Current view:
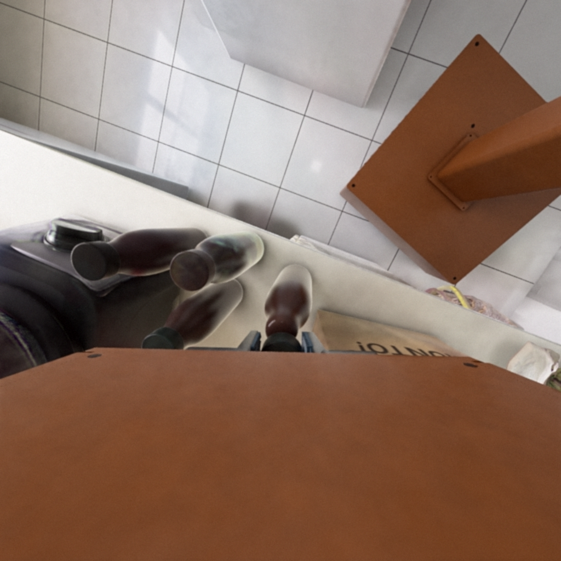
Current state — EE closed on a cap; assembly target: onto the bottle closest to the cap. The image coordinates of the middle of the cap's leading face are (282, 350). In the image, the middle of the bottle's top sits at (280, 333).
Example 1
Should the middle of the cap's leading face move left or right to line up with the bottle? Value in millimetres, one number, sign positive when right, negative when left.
-4.4
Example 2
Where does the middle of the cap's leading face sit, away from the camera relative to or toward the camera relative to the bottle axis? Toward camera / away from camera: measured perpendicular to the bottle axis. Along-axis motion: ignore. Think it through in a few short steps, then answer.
Leading end at (282, 350), bottle at (280, 333)
Gap along the axis ≈ 3.2 mm
Pushed straight on, it lands at (282, 348)
Its miss has a component of 13.4 px away from the camera
Scale that way ≈ 1.13 px/mm
Offset = 13.4 / 1.13 = 11.9 mm
Answer: away
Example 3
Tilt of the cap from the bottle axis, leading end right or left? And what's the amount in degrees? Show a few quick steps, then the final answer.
Leading end at (282, 350)
10 mm back along its center line: (281, 357)
If it were straight, that would be at (280, 357)
The difference has a component of 0.2 px right
At about 1.35 px/mm, that's 0.2 / 1.35 = 0.1 mm
Its tail end leans asin(0.1 / 10) = 1° that way, so its leading end points left
Answer: left, 1°
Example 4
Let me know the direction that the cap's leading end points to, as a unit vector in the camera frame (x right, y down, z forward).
[0.11, -0.23, 0.97]
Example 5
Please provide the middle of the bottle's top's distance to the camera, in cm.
18.4 cm
